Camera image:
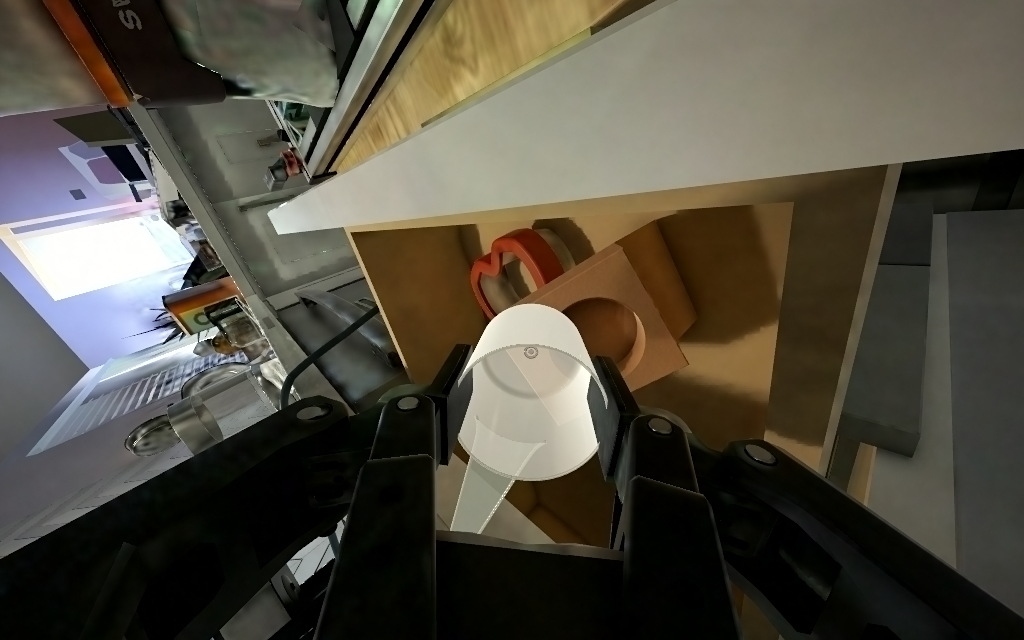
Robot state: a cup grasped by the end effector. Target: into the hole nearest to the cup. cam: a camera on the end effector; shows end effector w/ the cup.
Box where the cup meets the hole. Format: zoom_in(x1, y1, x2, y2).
zoom_in(300, 180, 640, 520)
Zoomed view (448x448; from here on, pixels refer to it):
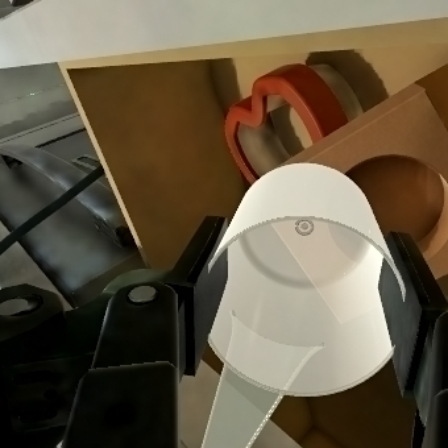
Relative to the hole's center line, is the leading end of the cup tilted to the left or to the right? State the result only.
left
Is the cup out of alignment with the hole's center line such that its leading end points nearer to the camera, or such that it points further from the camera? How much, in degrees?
nearer, 0.7°
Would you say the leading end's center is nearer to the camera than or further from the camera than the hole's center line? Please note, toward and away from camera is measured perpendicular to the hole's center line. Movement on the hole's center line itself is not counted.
nearer
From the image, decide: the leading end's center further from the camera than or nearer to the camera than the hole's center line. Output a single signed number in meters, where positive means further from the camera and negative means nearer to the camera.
-0.0076
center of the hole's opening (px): (389, 215)
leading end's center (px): (304, 226)
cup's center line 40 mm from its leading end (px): (302, 292)
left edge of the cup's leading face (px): (239, 230)
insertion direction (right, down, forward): [0.13, -0.31, 0.94]
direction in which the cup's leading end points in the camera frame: [0.07, -0.31, 0.95]
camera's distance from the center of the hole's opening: 16.9 cm
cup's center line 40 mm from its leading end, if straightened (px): (292, 290)
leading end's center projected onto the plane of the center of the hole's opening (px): (309, 201)
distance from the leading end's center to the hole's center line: 0.0308 m
